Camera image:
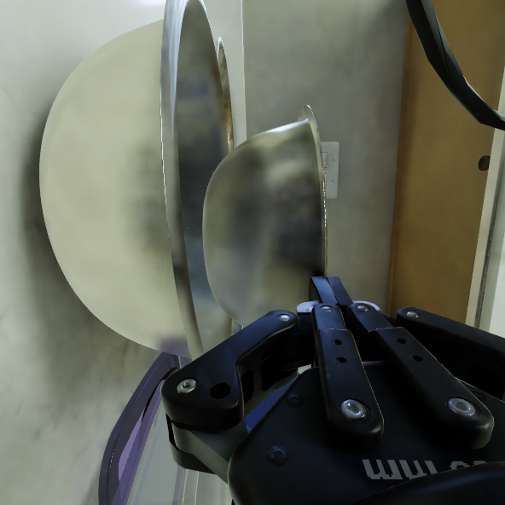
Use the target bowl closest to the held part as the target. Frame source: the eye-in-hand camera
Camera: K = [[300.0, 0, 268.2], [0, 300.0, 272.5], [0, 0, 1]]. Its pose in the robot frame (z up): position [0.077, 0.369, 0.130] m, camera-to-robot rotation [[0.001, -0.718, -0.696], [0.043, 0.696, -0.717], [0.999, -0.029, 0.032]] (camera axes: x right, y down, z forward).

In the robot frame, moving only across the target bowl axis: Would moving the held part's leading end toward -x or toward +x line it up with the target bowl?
+x

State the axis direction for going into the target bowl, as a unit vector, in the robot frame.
[0.00, 0.00, -1.00]

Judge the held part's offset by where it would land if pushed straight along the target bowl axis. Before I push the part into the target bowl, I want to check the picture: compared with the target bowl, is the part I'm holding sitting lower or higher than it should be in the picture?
lower

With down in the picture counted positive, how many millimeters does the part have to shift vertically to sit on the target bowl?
-27.6 mm

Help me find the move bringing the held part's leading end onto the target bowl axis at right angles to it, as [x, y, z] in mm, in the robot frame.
[19.9, -19.8, 0.0]

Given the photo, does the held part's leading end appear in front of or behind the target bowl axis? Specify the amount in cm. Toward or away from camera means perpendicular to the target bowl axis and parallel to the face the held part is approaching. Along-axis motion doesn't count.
Can't tell exactly from this view: probably between 1.30 cm in front and 0.80 cm behind. A closer look or another angle would help.
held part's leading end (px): (212, 241)
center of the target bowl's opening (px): (208, 208)
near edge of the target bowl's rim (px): (161, 193)
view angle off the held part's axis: 81 degrees
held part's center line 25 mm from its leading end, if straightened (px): (241, 240)
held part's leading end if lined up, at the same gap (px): (211, 207)
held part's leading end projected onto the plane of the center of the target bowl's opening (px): (209, 241)
